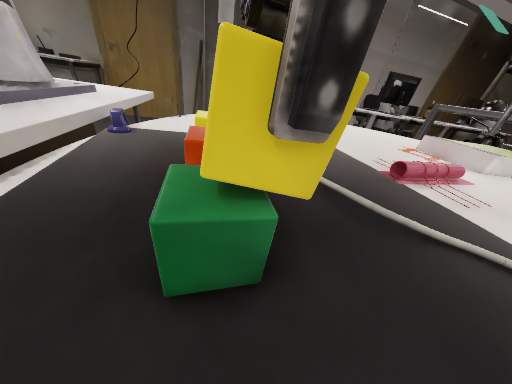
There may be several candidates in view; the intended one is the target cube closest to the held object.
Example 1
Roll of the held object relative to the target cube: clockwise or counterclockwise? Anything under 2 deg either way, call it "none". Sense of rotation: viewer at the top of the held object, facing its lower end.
clockwise
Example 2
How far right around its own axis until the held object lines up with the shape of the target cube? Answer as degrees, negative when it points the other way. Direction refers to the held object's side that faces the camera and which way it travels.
11
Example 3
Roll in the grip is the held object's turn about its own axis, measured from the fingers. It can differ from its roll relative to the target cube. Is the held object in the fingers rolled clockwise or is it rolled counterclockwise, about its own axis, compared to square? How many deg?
11 deg clockwise
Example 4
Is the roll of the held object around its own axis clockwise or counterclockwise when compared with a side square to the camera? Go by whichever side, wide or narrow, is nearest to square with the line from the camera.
counterclockwise
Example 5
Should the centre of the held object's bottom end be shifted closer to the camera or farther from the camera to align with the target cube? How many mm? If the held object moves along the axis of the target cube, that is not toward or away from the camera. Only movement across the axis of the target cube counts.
12.3 mm closer
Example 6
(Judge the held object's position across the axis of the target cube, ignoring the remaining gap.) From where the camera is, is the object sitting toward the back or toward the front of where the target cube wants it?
back
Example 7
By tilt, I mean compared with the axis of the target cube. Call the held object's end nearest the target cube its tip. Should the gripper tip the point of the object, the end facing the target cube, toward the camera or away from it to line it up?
Away from it
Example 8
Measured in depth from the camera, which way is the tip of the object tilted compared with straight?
Toward the camera
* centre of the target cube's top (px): (216, 185)
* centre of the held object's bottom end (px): (255, 168)
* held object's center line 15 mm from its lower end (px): (262, 141)
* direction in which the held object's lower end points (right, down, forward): [-0.26, 0.85, 0.47]
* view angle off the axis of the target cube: 60 deg
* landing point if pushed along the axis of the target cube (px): (253, 178)
